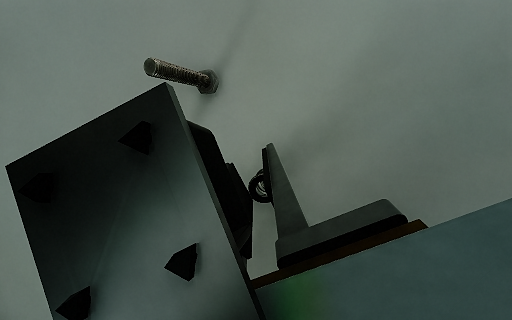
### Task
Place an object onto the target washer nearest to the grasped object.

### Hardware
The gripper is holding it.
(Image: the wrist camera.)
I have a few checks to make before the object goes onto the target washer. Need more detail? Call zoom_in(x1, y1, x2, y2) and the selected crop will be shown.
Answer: zoom_in(230, 140, 330, 240)
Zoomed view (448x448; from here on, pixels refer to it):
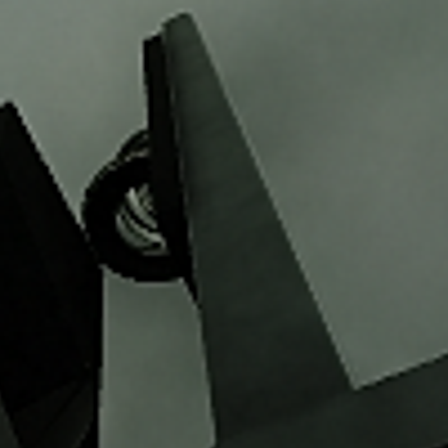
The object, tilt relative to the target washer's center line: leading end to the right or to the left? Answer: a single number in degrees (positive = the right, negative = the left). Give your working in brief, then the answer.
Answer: Leading end at (153, 213)
10 mm back along its center line: (154, 247)
If it were straight, that would be at (129, 233)
The difference has a component of 23.8 px to the right
At about 7.41 px/mm, that's 23.8 / 7.41 = 3.2 mm
Its rear end leans asin(3.2 / 10) = 19° that way, so its leading end points to the left
Answer: -19
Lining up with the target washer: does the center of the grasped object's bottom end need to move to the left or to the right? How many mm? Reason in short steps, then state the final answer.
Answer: Leading end at (153, 213), target washer at (167, 187)
Gap along the axis ≈ 21.3 mm
Pushed straight on, it lands at (194, 178)
Its miss has a component of 26.7 px to the right
Scale that way ≈ 6.17 px/mm
Offset = 26.7 / 6.17 = 4.3 mm
Answer: Left, 4.3 mm
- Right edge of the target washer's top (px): (229, 193)
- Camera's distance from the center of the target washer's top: 17.3 cm
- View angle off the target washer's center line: 22°
